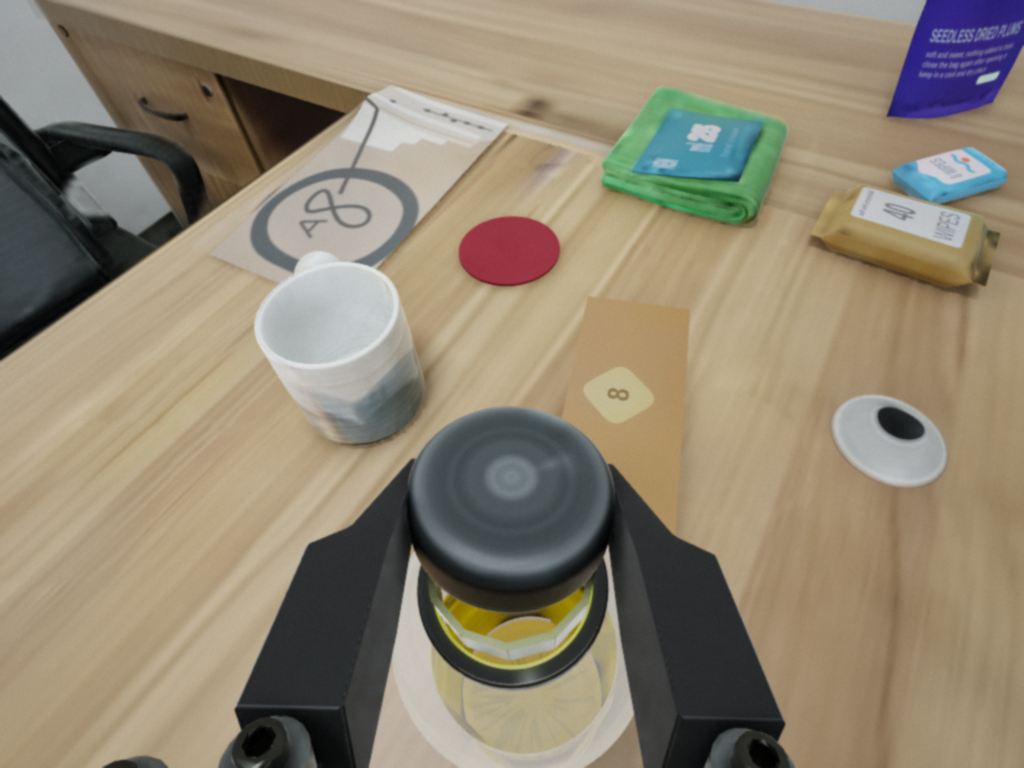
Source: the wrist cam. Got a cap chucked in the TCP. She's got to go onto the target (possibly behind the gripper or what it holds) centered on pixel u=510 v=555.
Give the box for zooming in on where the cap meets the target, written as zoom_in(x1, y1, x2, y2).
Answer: zoom_in(370, 330, 720, 680)
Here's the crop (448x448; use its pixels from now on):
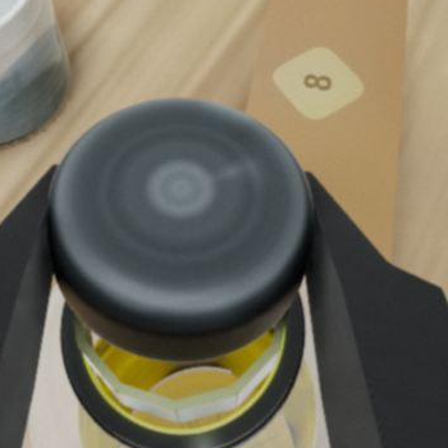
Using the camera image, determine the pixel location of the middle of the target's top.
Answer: x=180, y=288
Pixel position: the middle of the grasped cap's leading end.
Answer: x=179, y=235
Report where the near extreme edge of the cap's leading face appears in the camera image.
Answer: x=199, y=363
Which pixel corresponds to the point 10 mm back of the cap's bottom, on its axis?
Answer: x=180, y=201
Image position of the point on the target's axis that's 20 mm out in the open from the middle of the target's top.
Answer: x=172, y=239
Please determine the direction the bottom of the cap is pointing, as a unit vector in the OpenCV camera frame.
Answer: [-0.02, 0.69, 0.72]
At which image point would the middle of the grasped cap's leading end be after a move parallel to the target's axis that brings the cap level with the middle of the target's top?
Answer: x=180, y=243
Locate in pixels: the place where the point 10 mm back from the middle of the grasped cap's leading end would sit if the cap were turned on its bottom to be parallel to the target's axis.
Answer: x=175, y=209
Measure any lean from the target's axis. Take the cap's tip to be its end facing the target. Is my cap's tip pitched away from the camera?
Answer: No.
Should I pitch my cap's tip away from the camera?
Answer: Yes.
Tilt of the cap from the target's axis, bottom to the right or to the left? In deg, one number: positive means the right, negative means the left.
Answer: -5
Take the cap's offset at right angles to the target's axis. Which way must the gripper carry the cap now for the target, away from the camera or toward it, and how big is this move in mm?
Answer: Toward the camera, 7.5 mm.
